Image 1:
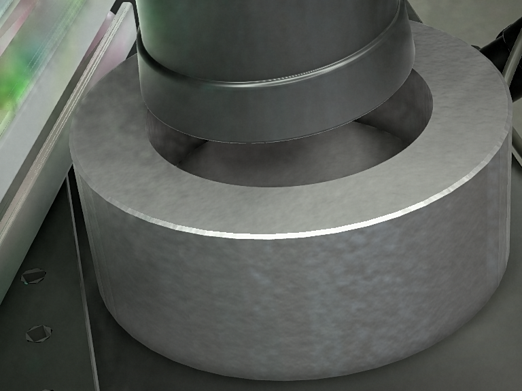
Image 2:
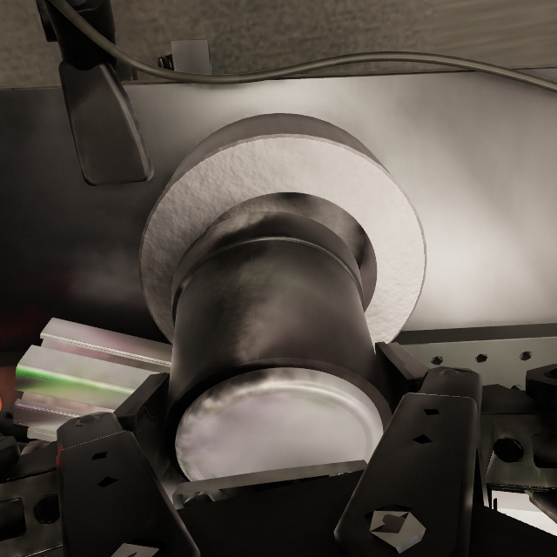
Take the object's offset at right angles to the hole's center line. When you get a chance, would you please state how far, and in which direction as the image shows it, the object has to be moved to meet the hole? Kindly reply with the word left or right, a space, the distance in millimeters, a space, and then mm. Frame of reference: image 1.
right 2.0 mm
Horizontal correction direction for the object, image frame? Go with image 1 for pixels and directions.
right
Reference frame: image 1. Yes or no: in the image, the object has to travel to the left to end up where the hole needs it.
No
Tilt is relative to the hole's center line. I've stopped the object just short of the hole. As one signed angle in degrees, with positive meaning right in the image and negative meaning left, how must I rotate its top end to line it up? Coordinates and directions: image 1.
3°
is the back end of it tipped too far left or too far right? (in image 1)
left
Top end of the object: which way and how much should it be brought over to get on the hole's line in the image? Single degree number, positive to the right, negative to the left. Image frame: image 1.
3°
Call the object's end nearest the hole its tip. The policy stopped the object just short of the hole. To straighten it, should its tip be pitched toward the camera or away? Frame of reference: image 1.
Its tip should be pitched toward the camera.
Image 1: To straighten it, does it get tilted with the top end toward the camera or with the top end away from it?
Top away
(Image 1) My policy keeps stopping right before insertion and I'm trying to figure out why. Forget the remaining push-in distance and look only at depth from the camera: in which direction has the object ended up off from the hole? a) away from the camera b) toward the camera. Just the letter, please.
a
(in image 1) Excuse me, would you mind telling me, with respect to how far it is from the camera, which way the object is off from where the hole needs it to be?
Too far from the camera
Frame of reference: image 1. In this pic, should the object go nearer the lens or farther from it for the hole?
Nearer
